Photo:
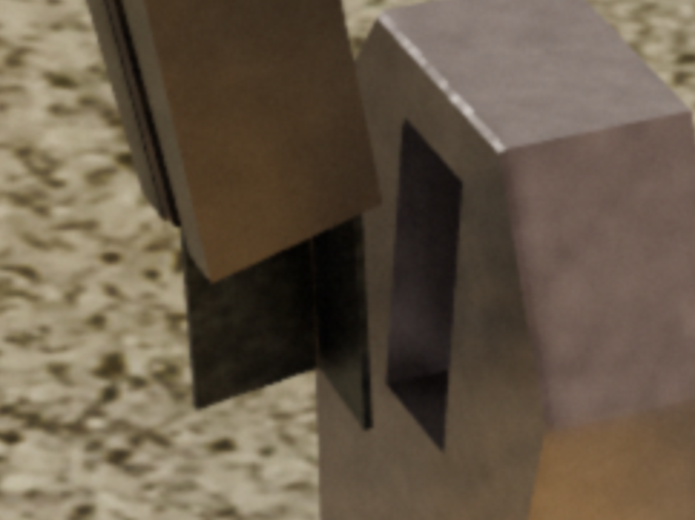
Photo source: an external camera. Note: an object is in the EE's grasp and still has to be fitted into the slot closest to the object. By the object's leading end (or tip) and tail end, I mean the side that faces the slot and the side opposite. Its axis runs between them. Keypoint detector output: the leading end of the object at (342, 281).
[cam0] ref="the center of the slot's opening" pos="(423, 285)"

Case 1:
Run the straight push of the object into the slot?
No. Tilt the object's tail end 6 deg up in the image and 5 deg toward the camera, pivoting on its leading end. Roll it 6 deg counterclockwise, as seen from its tail end. Move the object 1.7 mm down in the image and 1.5 mm away from the camera. Then guide it straight in.

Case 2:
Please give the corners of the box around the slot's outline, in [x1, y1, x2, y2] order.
[385, 114, 462, 454]

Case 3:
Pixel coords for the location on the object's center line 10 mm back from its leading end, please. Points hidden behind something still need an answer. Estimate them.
(230, 320)

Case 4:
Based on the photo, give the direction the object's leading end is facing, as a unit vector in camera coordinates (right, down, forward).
[0.89, -0.32, 0.34]

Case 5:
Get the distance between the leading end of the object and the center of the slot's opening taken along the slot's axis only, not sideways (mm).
7.5

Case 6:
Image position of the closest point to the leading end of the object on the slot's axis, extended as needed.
(340, 303)

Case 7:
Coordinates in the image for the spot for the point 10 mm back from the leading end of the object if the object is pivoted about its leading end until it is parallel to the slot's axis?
(229, 305)

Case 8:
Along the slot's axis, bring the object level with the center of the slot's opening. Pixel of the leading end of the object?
(425, 263)

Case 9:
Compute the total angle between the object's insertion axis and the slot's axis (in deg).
8
